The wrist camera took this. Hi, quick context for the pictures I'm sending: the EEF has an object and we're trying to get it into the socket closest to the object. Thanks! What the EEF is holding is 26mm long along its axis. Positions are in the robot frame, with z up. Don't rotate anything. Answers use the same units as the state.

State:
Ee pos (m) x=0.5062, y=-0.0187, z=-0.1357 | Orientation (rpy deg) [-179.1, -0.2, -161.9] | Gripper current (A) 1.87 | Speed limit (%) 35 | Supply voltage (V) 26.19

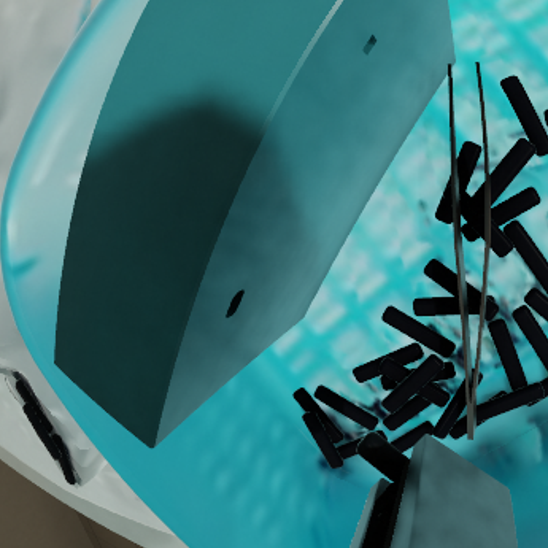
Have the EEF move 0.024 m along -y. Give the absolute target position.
x=0.5062, y=-0.0427, z=-0.1357
